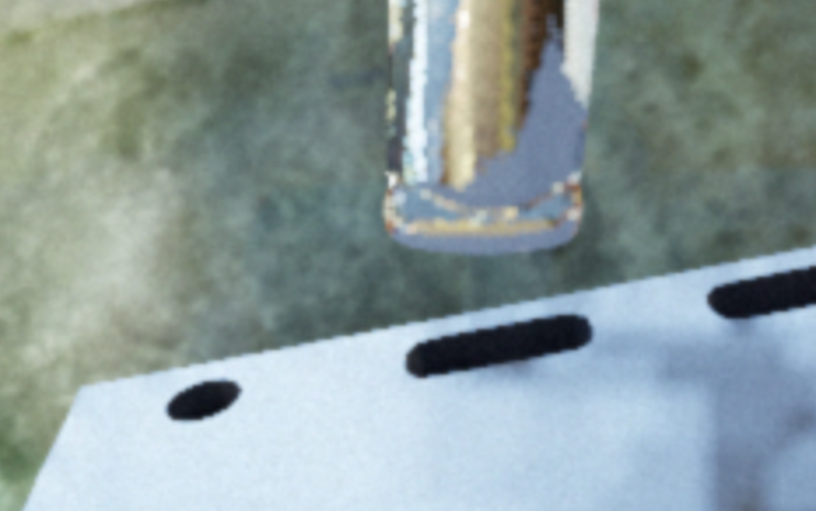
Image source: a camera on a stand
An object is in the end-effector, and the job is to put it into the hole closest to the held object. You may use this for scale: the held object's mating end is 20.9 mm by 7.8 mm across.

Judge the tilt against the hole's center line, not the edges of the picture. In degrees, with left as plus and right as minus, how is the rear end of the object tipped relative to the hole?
-12°

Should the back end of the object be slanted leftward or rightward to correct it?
It should be slanted leftward.

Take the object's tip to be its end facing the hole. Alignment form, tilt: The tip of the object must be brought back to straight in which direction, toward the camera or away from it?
The tip must be brought back 7° toward the camera.

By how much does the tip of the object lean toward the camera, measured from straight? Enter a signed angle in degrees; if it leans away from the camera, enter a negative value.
-7°
